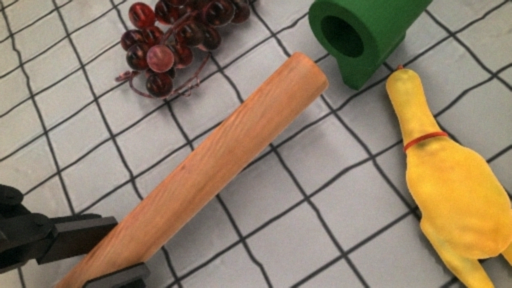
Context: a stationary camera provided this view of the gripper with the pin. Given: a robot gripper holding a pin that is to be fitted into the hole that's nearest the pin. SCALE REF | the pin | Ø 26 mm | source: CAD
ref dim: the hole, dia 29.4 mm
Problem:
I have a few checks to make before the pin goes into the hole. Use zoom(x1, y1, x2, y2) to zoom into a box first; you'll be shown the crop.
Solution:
zoom(180, 0, 440, 260)
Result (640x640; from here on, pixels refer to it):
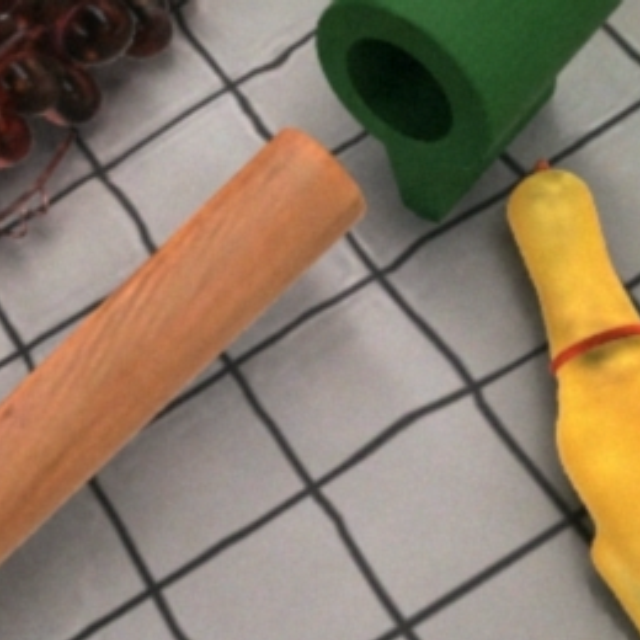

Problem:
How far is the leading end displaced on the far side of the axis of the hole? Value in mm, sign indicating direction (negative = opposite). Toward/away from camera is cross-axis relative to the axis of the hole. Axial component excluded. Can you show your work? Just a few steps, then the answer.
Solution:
Leading end at x=326, y=169, hole at x=397, y=92
Gap along the axis ≈ 24.6 mm
Pushed straight in, it lands at x=397, y=92
Its miss has a component of 0.2 px to the near side
Scale that way ≈ 2.35 px/mm
Offset = 0.2 / 2.35 = 0.1 mm
Answer: -0.1

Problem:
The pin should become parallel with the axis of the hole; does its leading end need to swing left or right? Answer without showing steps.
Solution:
Left

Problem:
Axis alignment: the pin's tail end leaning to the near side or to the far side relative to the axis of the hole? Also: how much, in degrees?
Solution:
9° to the far side
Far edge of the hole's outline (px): x=375, y=115
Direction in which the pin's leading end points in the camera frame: [0.72, -0.69, -0.02]
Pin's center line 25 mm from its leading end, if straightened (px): x=251, y=251
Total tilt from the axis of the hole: 9°
